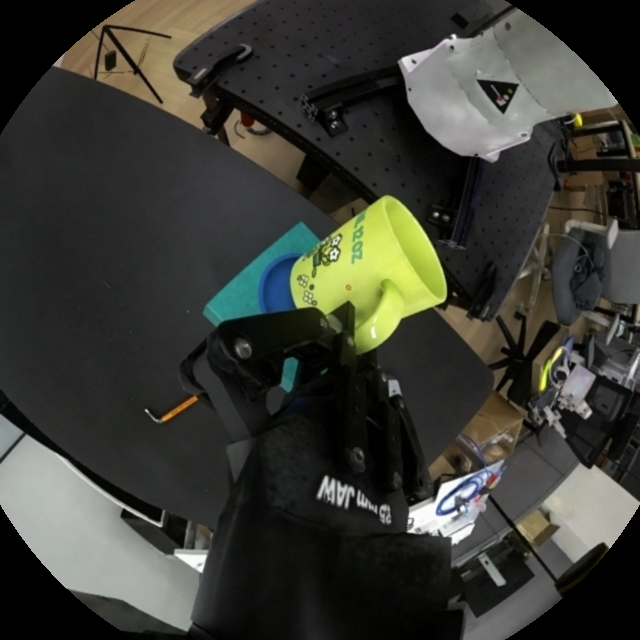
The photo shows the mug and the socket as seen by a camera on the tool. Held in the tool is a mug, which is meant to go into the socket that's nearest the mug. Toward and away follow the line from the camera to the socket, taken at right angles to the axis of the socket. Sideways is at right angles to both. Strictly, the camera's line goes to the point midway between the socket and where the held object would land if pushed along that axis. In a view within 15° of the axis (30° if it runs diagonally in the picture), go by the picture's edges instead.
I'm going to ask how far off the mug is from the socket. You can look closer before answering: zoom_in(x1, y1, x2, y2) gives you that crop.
zoom_in(170, 180, 410, 420)
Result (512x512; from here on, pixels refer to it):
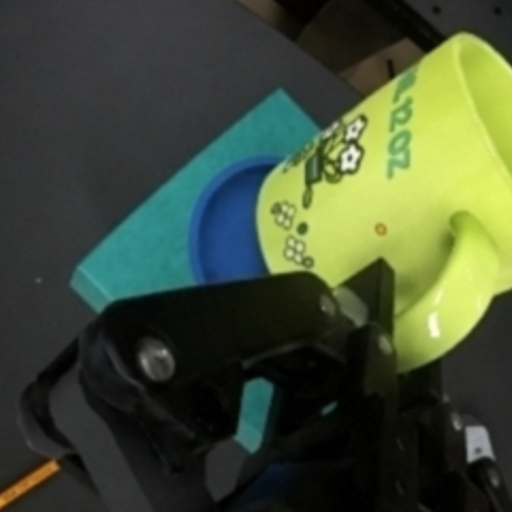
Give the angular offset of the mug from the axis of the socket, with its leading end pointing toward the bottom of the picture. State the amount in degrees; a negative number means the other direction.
0
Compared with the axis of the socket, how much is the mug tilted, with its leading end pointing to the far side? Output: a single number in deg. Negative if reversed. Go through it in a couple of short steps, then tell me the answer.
If it were straight, the mug would be seen about 37° from end-on
It's seen about 52° from end-on
Its back end leans 52 - 37 = 15° to the far side, so its leading end points to the near side
=> -15
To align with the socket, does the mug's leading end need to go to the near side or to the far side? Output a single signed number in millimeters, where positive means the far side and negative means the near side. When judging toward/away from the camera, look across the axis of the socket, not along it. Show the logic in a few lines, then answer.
Leading end at [334, 249], socket at [288, 251]
Gap along the axis ≈ 23.8 mm
Pushed straight in, it lands at [306, 264]
Its miss has a component of 8.8 px to the far side
Scale that way ≈ 1.83 px/mm
Offset = 8.8 / 1.83 = 4.8 mm
=> -4.8
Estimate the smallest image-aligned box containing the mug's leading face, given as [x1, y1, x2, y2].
[254, 163, 398, 344]
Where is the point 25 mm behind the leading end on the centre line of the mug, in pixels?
[377, 224]
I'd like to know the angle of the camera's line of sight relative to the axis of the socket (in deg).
33
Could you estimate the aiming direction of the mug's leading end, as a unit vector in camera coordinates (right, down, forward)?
[-0.67, 0.33, 0.66]
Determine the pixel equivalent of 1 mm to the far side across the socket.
1.9
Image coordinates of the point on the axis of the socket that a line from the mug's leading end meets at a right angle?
[315, 235]
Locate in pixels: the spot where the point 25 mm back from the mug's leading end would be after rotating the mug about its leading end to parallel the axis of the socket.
[368, 230]
